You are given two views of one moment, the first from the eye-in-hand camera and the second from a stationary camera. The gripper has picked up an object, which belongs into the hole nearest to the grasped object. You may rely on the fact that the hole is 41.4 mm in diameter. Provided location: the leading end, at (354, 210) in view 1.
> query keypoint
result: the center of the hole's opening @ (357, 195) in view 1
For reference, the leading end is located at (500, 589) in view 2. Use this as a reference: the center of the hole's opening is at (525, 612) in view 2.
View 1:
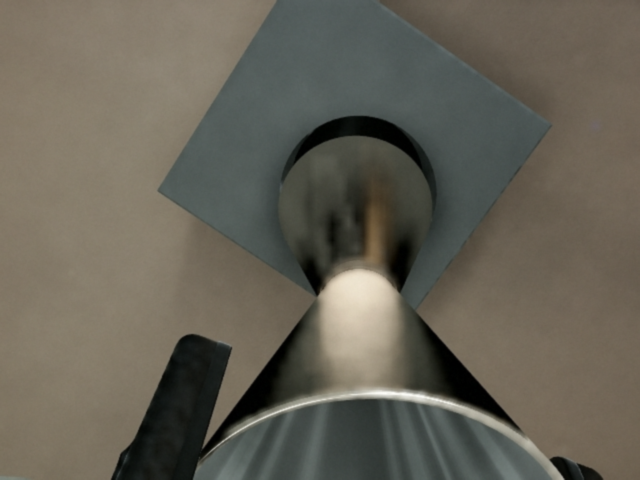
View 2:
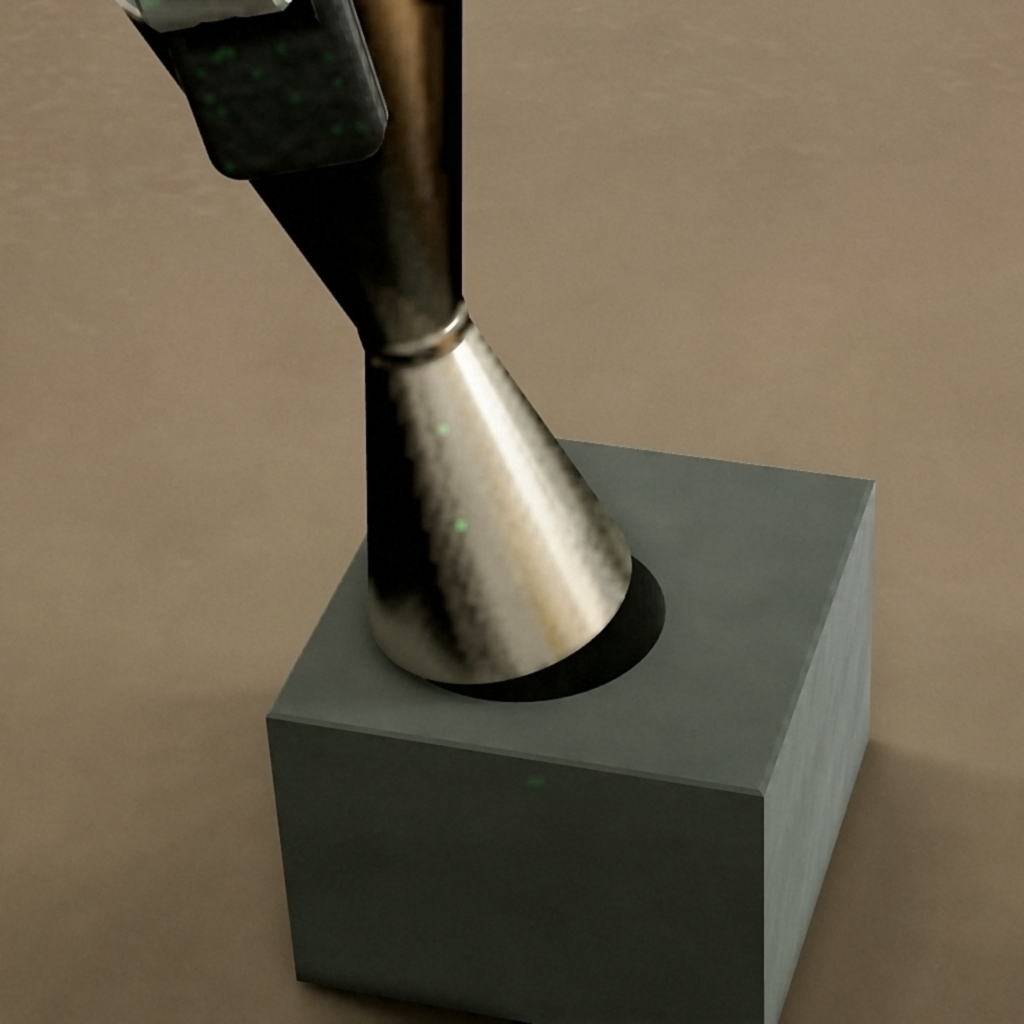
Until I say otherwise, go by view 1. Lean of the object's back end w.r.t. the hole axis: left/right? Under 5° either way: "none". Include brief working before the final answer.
Leading end at (354, 210)
50 mm back along its center line: (358, 298)
If it were straight, that would be at (355, 248)
The difference has a component of 3.5 px right
At about 5.24 px/mm, that's 3.5 / 5.24 = 0.7 mm
Its back end leans asin(0.7 / 50) = 1° that way, so its leading end points left
So: none
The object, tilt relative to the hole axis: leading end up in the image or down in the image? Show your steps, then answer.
Leading end at (354, 210)
50 mm back along its center line: (358, 298)
If it were straight, that would be at (355, 248)
The difference has a component of 51.7 px down in the image
At about 5.1 px/mm, that's 51.7 / 5.1 = 10.1 mm
Its back end leans asin(10.1 / 50) = 12° that way, so its leading end points up in the image
So: up
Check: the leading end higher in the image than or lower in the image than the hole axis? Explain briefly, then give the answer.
Leading end at (354, 210), hole at (357, 195)
Gap along the axis ≈ 4.7 mm
Pushed straight in, it lands at (354, 207)
Its miss has a component of 12.6 px down in the image
Scale that way ≈ 3.75 px/mm
Offset = 12.6 / 3.75 = 3.4 mm
So: lower
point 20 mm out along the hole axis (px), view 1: (358, 205)
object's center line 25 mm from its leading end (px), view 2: (458, 461)
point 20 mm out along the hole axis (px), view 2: (519, 503)
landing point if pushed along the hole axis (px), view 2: (501, 614)
